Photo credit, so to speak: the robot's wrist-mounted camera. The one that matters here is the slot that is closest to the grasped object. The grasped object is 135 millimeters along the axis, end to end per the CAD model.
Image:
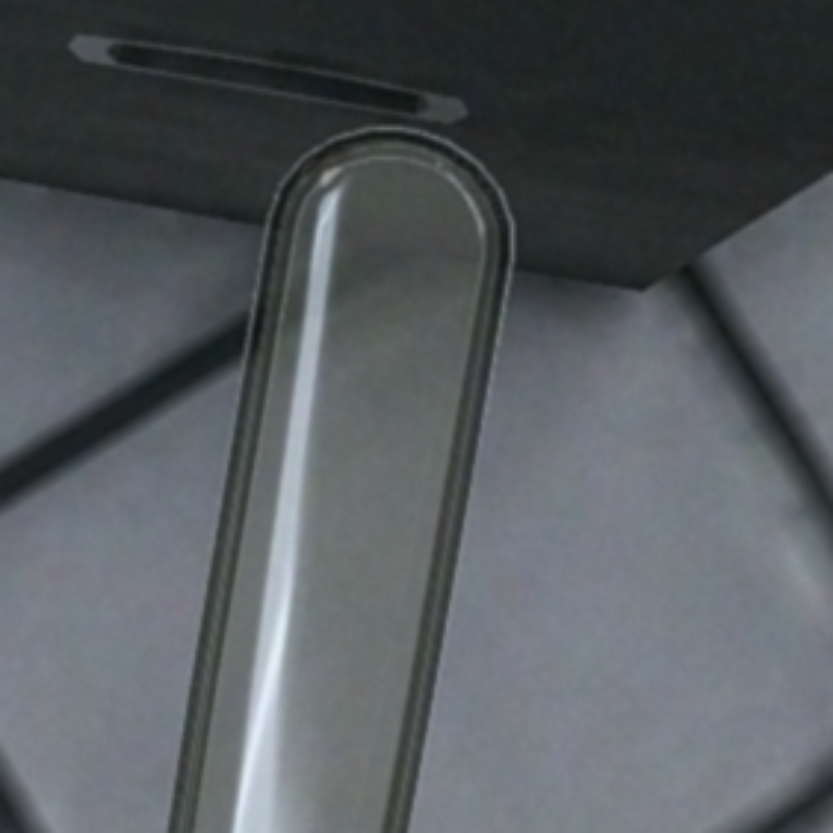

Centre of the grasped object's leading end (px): (409, 129)
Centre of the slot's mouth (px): (268, 77)
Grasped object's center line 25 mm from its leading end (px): (311, 706)
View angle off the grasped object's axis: 88°
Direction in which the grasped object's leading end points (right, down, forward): [0.16, -0.98, -0.06]
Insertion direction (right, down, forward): [0.17, -0.98, 0.13]
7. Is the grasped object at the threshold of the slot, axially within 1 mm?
Yes
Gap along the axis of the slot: 0.0 cm
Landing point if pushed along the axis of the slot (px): (410, 119)
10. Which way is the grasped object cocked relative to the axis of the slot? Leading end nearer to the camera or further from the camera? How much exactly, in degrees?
Nearer, 11°
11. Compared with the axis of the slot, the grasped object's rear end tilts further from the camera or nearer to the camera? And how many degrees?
Further, 11°
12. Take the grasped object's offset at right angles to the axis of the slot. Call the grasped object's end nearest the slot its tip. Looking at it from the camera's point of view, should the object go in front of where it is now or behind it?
front
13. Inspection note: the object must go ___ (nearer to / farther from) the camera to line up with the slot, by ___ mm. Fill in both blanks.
Nearer to, 4 mm
